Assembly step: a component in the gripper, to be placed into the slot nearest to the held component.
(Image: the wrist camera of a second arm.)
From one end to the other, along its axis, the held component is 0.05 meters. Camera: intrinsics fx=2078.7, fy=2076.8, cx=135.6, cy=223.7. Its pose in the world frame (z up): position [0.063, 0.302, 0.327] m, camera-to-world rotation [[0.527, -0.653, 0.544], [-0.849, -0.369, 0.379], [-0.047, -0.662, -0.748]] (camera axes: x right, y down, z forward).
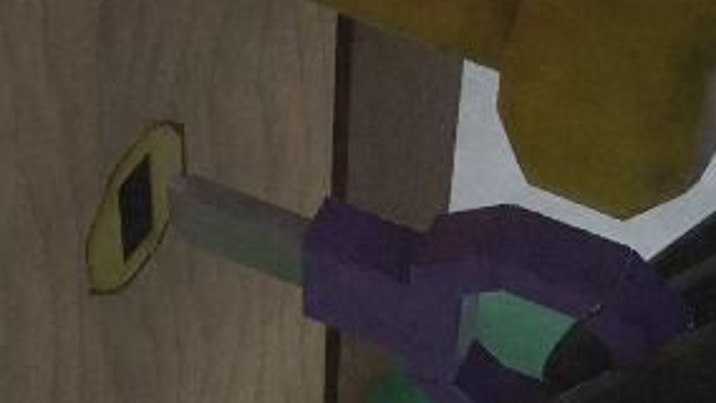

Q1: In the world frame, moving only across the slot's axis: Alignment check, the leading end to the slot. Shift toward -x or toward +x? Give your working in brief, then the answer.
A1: Move toward the bottom of the picture ≈ 2.1 mm, along [-0.80, 0.01, -0.60]
Move away from the viewer ≈ 8.1 mm, along [0.60, 0.01, -0.80]
x: 2.1 × -0.8 + 8.1 × 0.6 = 3.2 mm
Final answer: +x
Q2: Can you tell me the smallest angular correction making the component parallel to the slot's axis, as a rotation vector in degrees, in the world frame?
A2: [-2, 0, -5]
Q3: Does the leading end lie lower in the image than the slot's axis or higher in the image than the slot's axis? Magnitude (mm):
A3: higher, 2.1 mm
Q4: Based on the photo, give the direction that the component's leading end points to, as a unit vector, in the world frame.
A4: [-0.08, 0.99, 0.06]
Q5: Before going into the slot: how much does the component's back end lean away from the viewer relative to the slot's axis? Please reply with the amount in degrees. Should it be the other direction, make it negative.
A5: 5
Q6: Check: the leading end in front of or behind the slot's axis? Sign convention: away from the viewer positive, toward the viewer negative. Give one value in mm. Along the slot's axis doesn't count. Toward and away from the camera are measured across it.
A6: -8.1
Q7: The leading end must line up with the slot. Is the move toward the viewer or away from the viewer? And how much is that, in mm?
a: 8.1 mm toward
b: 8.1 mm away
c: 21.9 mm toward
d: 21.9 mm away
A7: b
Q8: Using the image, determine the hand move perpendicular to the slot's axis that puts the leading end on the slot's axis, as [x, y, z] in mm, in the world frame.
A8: [3.2, 0.1, -7.8]
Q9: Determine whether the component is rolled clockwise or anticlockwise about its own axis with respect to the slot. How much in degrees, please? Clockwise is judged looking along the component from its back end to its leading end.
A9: anticlockwise, 12°
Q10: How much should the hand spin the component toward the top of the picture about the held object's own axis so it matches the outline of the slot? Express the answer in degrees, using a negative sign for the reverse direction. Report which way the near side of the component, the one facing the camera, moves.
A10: 12
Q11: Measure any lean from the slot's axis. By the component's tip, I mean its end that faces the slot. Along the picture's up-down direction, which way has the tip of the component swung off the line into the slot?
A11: Downward
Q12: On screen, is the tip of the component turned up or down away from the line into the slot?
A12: down
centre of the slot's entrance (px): (136, 208)
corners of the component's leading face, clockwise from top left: (171, 168), (177, 213), (166, 231), (160, 187)
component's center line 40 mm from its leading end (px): (561, 352)
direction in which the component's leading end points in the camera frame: [-0.89, -0.35, 0.29]
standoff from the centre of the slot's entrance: 6.1 mm
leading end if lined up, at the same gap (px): (187, 231)
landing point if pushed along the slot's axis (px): (116, 177)
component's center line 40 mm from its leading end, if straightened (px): (550, 367)
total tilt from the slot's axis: 5°
